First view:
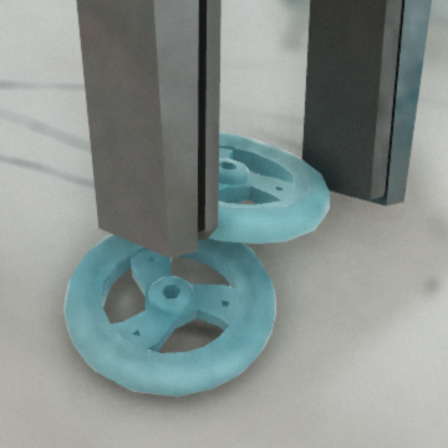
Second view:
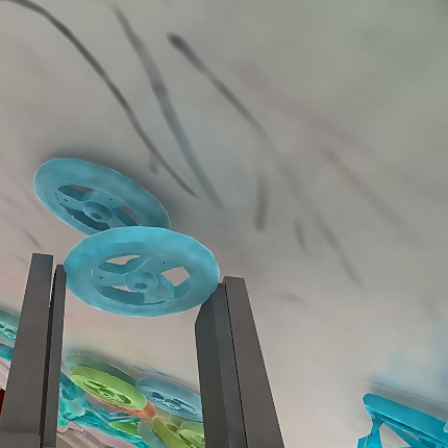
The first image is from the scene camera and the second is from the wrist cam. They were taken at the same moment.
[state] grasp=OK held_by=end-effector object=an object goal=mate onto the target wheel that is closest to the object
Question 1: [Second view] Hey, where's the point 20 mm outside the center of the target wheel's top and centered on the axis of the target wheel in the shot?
[55, 300]

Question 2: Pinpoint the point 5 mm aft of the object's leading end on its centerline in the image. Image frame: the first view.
[228, 165]

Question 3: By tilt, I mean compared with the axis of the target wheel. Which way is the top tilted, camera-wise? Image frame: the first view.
Away from the camera.

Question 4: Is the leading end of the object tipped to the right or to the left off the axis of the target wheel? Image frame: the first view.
left

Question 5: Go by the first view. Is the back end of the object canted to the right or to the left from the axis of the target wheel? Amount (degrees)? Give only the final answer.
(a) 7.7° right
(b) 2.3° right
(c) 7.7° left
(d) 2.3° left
a

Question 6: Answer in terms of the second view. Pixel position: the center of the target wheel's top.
[95, 215]

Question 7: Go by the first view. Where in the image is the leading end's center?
[222, 197]

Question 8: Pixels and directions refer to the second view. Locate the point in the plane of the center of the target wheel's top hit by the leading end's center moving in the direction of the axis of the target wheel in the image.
[155, 231]

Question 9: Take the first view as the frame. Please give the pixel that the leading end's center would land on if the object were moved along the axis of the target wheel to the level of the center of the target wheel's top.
[220, 232]

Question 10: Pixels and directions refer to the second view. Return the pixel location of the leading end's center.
[141, 263]

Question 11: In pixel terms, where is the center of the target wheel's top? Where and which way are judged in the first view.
[170, 291]

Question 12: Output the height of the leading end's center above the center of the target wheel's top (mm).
7.5

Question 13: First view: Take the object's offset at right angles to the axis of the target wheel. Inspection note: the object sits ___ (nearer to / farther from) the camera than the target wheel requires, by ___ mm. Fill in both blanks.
Farther from, 11.5 mm

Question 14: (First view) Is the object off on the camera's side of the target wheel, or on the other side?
the other side

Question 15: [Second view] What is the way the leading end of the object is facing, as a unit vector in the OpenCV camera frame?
[0.04, -0.83, 0.56]

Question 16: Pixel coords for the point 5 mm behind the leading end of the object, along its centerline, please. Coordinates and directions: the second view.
[140, 285]

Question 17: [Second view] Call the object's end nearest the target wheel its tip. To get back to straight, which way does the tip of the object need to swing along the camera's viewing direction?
Toward the camera

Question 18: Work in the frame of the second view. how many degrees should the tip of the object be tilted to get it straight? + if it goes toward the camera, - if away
+13.2°
